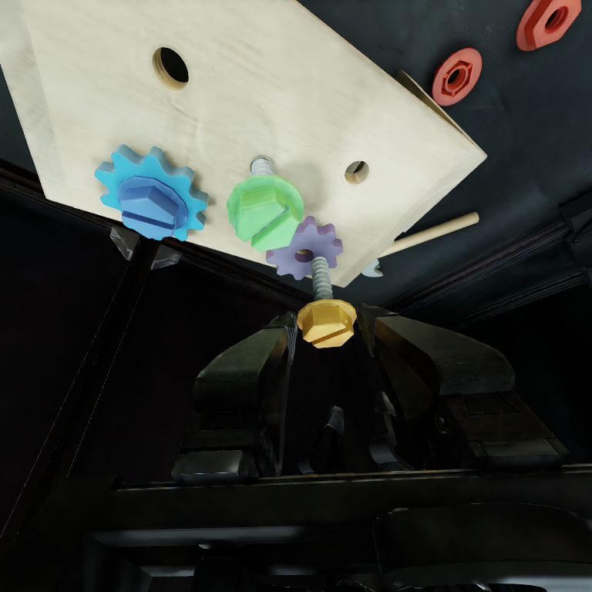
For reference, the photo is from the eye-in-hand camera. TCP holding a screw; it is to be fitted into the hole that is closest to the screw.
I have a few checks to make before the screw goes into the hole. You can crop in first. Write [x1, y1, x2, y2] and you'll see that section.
[260, 230, 360, 330]
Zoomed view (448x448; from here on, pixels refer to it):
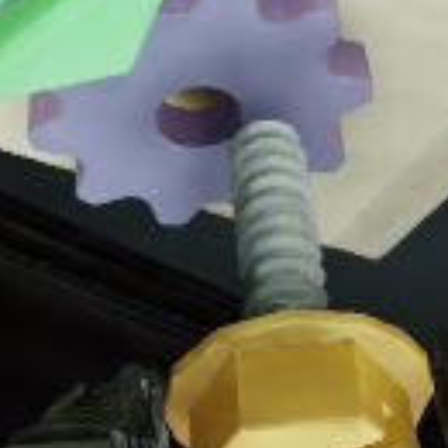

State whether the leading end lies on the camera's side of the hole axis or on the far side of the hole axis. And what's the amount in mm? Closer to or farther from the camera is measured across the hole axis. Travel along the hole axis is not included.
Far side, 3 mm

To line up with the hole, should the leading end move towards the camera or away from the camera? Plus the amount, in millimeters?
Towards, 3 mm

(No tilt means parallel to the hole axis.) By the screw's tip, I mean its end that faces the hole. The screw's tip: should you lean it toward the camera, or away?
toward

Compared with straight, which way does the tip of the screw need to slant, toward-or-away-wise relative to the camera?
Toward the camera
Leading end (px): [263, 144]
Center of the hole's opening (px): [198, 118]
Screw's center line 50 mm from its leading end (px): [295, 411]
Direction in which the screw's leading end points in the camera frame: [-0.02, -0.76, 0.65]
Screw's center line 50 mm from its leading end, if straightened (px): [301, 431]
